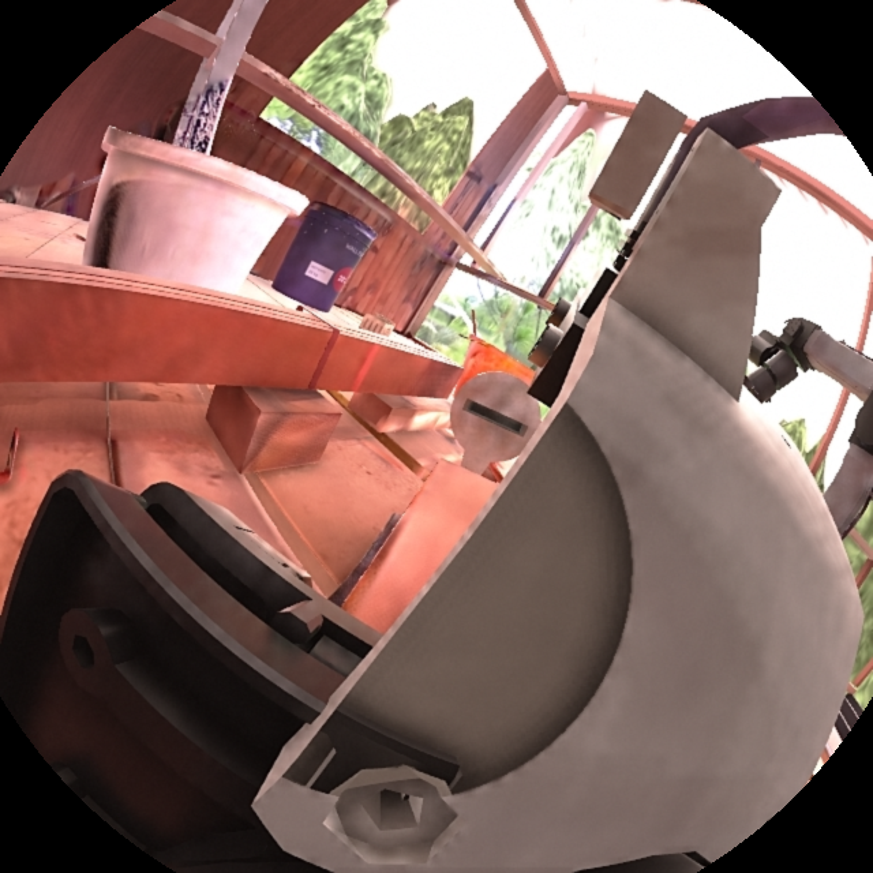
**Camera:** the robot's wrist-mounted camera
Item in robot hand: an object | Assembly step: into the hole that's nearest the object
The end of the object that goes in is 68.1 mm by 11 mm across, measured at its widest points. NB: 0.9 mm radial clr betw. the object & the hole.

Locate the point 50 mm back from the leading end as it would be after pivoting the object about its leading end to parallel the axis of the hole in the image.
(475, 509)
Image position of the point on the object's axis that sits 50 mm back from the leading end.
(471, 513)
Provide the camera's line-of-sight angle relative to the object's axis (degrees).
23 deg
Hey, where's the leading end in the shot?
(479, 482)
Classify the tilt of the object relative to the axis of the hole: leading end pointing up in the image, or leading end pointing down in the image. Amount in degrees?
Up, 3 deg
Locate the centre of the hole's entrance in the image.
(495, 417)
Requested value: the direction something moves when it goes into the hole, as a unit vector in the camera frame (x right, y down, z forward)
[0.17, -0.20, 0.97]
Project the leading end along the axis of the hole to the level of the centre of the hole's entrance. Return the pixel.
(486, 436)
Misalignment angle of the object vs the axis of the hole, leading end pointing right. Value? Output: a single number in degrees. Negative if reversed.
+3
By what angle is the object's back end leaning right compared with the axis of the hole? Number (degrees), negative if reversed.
-3
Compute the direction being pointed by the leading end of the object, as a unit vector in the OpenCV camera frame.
[0.21, -0.26, 0.94]
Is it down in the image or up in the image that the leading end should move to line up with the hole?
Up
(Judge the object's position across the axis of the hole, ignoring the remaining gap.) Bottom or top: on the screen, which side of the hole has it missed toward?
bottom
